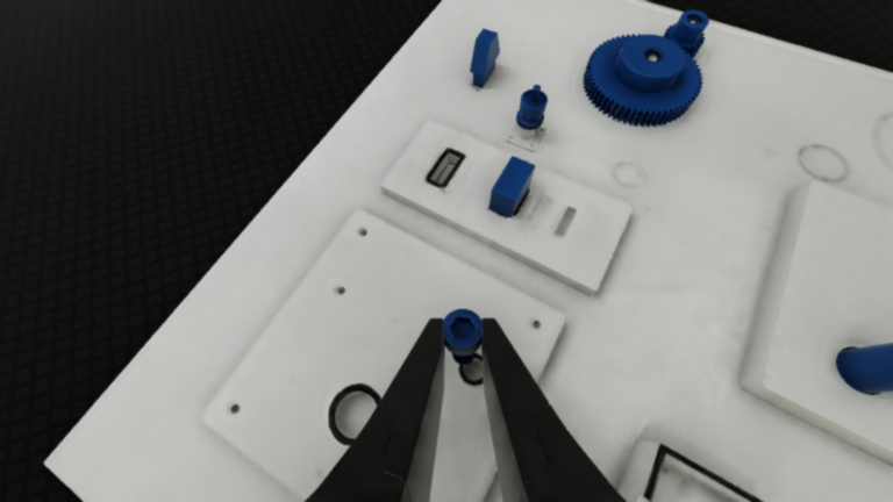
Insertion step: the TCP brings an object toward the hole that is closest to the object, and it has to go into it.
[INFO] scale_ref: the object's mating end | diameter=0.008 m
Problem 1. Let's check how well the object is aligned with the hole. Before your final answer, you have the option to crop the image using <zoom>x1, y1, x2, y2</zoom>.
<zoom>400, 290, 520, 410</zoom>
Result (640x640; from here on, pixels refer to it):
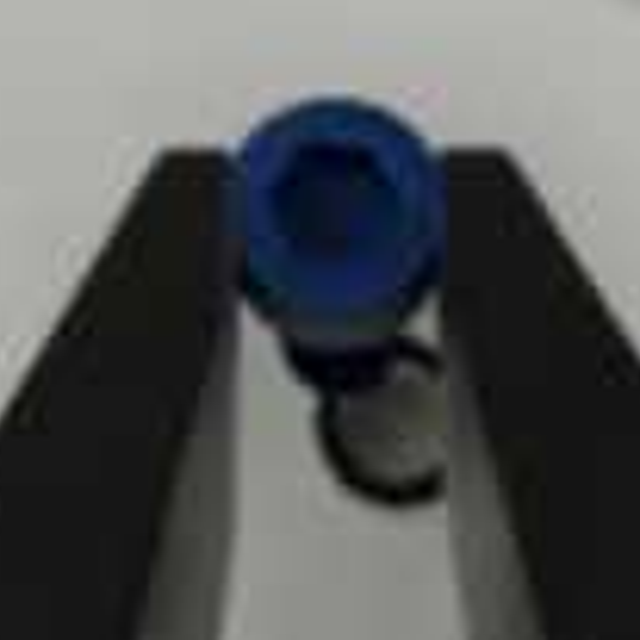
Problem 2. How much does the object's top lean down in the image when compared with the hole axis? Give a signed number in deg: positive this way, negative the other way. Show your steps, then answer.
Leading end at (340, 340)
20 mm back along its center line: (336, 245)
If it were straight, that would be at (340, 291)
The difference has a component of 46.7 px up in the image
At about 17.29 px/mm, that's 46.7 / 17.29 = 2.7 mm
Its top leans asin(2.7 / 20) = 8° that way, so its leading end points down in the image
Answer: -8
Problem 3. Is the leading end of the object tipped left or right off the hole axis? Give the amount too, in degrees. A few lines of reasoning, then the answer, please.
Leading end at (340, 340)
20 mm back along its center line: (336, 245)
If it were straight, that would be at (340, 291)
The difference has a component of 3.5 px left
At about 17.06 px/mm, that's 3.5 / 17.06 = 0.2 mm
Its top leans asin(0.2 / 20) = 1° that way, so its leading end points right
Answer: 1 degree right
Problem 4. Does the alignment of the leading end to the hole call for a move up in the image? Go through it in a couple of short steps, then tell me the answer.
Leading end at (340, 340), hole at (395, 420)
Gap along the axis ≈ 19.9 mm
Pushed straight in, it lands at (340, 376)
Its miss has a component of 43.9 px up in the image
Scale that way ≈ 13.61 px/mm
Offset = 43.9 / 13.61 = 3.2 mm
Answer: No
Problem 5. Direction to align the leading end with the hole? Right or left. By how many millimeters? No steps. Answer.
4.2 mm right
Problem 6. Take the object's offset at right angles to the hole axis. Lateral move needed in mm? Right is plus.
4.2 mm
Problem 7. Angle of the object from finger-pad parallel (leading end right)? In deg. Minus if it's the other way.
0
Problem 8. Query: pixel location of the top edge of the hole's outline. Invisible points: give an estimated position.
(394, 360)
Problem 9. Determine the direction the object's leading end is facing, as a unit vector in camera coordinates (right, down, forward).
[0.05, 0.52, 0.85]
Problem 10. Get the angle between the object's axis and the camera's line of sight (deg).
16
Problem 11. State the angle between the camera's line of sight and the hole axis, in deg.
6
